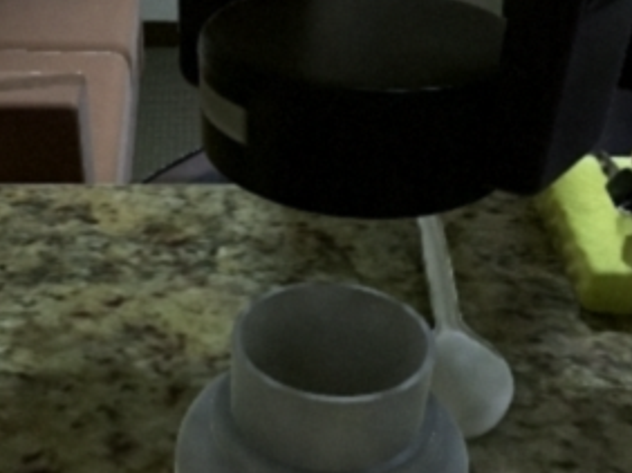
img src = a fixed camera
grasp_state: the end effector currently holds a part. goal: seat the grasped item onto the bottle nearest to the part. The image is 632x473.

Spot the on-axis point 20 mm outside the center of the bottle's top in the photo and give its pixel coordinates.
x=345, y=221

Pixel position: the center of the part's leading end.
x=357, y=144

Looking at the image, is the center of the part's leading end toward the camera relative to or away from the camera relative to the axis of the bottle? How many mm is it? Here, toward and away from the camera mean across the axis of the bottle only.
3.1 mm toward

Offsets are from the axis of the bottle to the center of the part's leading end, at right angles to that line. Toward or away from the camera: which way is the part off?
Toward the camera

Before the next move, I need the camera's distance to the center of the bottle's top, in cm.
13.6 cm

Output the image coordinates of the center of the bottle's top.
x=333, y=336

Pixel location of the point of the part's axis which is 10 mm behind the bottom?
x=364, y=66

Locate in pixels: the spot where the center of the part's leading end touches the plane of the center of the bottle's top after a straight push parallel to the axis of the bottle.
x=335, y=348

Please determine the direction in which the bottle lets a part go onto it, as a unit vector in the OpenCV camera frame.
[-0.05, 0.78, 0.63]

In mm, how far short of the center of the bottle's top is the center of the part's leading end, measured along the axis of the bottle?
32.9 mm

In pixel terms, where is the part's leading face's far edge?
x=363, y=85

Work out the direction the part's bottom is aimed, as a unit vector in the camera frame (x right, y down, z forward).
[-0.03, 0.77, 0.64]

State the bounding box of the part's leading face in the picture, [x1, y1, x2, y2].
[201, 84, 514, 222]
